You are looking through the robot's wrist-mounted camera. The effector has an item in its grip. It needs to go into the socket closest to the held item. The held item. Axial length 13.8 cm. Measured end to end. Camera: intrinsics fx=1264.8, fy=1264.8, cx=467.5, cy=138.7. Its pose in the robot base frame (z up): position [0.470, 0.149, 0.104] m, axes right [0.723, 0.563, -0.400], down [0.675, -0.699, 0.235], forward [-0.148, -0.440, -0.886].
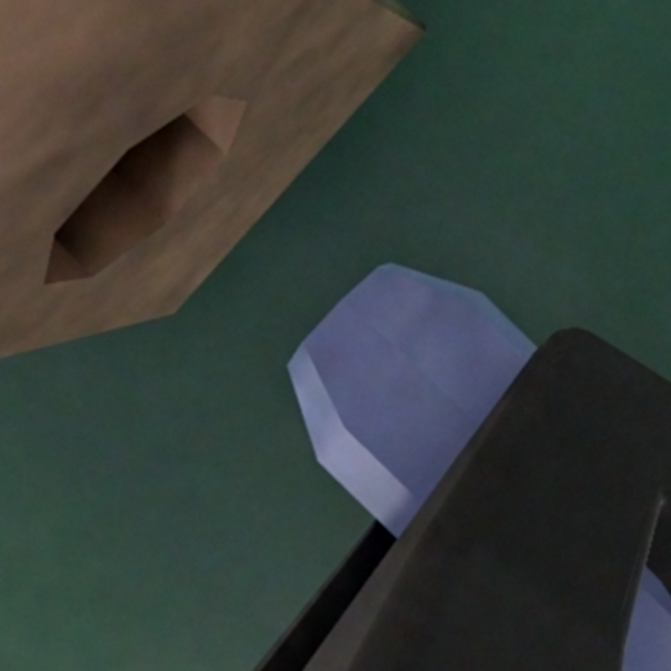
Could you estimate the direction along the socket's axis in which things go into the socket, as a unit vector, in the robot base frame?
[-1.00, 0.00, 0.00]
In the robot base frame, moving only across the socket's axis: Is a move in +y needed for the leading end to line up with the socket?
No
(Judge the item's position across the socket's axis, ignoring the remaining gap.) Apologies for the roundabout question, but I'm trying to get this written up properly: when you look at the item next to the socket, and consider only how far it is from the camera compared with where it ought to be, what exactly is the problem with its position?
It's too far from the camera
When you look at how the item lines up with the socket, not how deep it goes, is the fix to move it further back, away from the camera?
No
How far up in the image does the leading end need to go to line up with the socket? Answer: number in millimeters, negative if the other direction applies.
-3.2
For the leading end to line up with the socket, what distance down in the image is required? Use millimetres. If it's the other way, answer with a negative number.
3.2
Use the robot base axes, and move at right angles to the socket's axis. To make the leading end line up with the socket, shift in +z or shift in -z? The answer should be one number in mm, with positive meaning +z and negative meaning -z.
3.3
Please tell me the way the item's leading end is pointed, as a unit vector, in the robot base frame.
[-1.00, 0.01, 0.02]
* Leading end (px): (339, 313)
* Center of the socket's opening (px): (148, 190)
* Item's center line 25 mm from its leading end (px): (605, 575)
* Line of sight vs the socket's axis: 73°
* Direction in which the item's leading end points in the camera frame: [-0.72, -0.68, 0.13]
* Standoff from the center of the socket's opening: 15.3 mm
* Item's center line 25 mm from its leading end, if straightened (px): (606, 575)
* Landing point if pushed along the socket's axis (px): (187, 163)
